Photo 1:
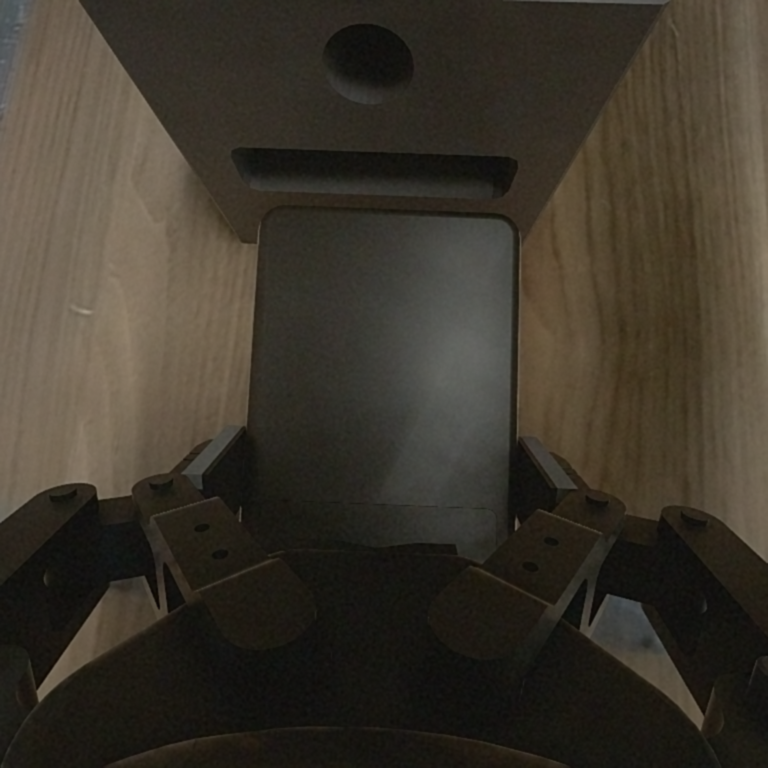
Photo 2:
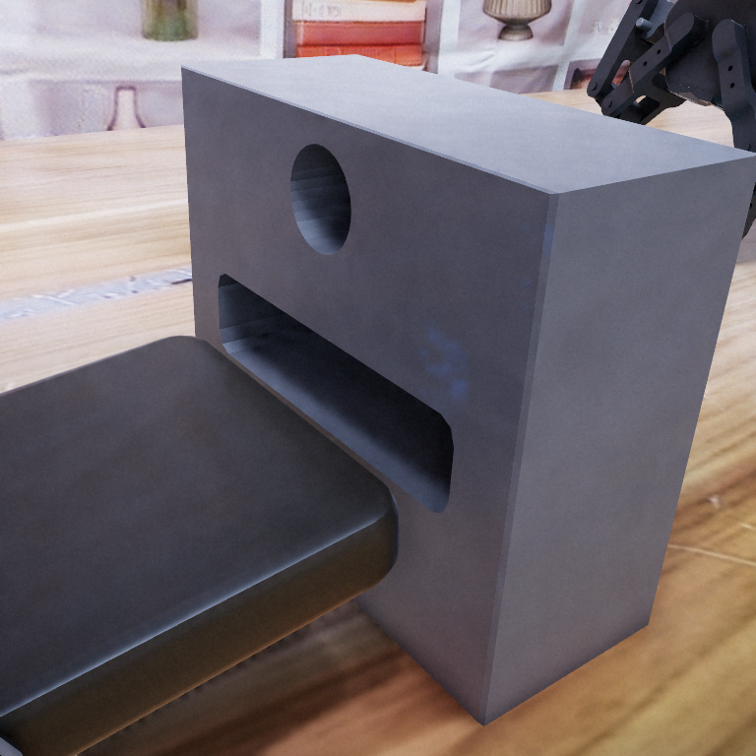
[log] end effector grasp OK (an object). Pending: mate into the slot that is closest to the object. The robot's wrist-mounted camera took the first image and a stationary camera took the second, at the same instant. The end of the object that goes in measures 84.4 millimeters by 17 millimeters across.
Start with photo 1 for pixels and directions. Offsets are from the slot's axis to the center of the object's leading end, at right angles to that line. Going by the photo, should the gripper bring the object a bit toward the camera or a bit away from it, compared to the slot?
A bit toward the camera, 6.5 mm.
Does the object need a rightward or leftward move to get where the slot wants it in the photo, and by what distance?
Leftward, 6.1 mm
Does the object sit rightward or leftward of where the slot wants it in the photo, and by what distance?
Rightward, 6.1 mm
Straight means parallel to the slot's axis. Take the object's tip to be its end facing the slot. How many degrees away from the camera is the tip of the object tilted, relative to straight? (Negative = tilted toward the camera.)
-6°
